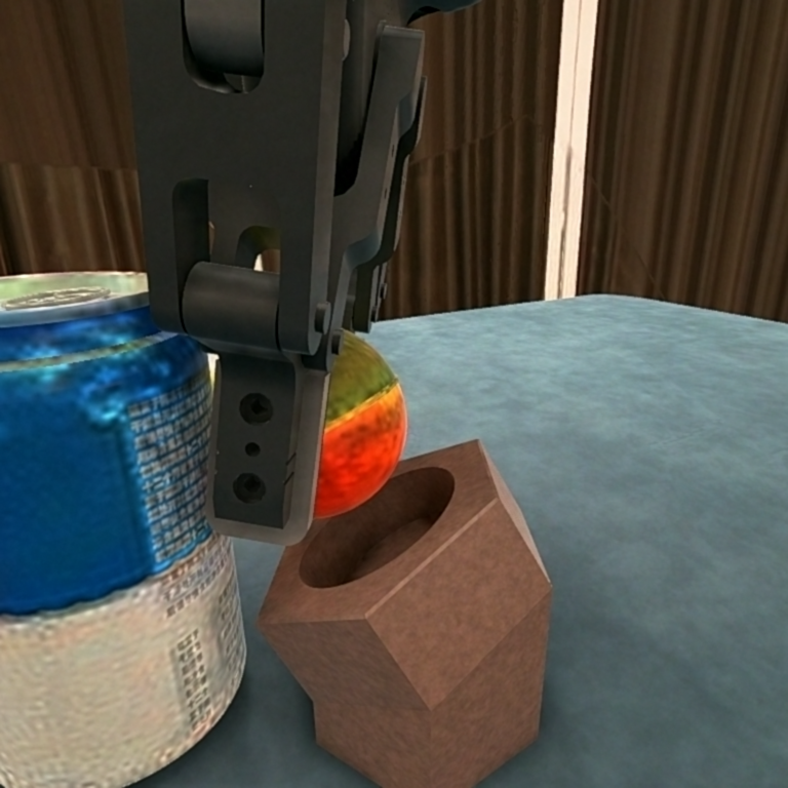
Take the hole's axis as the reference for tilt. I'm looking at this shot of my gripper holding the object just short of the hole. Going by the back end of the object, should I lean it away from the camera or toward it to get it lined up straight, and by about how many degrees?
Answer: Toward the camera, 3.2°
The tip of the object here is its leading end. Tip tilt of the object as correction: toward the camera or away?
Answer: As correction, the tip should be tilted 3.2° away from the camera.
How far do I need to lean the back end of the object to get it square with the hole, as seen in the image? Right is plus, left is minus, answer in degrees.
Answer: -5.5°
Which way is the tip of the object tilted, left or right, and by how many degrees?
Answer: Left, 5.5 degrees
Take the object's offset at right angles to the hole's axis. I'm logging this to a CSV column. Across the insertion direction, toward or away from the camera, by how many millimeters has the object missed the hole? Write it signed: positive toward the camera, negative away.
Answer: -6.0
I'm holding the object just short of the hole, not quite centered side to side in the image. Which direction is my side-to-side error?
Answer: Leftward.
